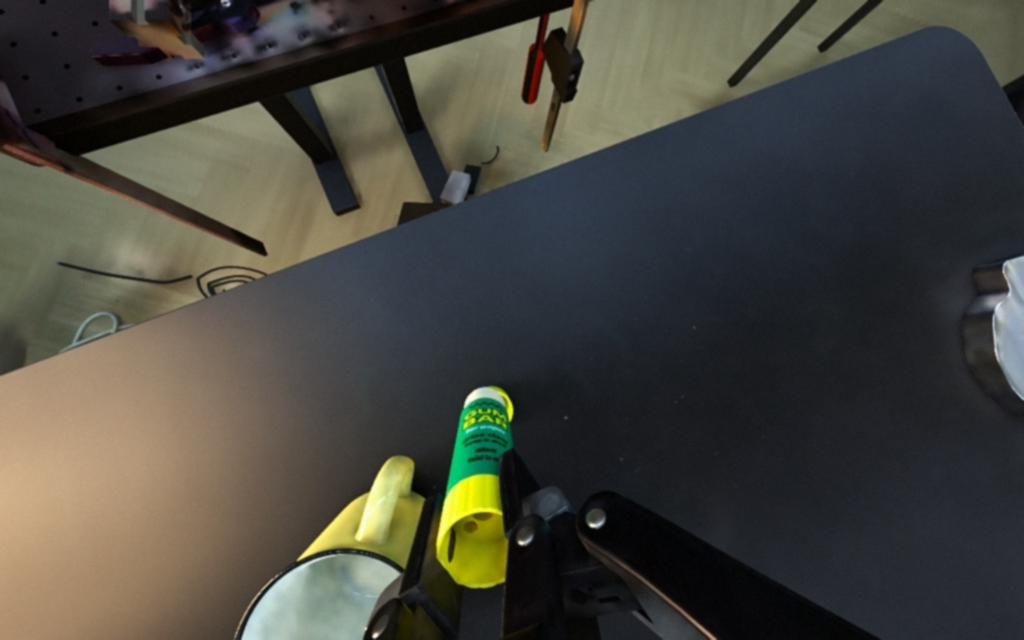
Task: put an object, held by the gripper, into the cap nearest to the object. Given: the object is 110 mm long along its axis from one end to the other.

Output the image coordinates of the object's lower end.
[485, 404]

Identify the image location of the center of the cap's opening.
[492, 411]

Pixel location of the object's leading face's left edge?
[466, 404]

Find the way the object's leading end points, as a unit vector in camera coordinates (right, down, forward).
[-0.08, -0.15, 0.99]

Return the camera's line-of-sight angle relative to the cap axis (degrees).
12°

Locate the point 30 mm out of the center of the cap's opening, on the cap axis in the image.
[493, 421]

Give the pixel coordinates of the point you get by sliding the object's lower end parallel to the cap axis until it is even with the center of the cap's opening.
[485, 399]

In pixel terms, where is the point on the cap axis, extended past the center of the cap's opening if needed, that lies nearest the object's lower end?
[493, 416]

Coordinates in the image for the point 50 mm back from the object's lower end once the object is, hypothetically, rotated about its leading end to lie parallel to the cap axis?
[485, 421]

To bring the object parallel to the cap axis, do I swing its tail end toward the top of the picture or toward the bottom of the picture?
Up

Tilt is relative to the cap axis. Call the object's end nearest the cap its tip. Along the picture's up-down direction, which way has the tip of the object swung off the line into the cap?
Upward

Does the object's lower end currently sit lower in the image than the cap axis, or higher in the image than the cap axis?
Higher

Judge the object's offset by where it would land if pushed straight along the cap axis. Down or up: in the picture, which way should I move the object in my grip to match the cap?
down

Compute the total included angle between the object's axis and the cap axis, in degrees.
14°
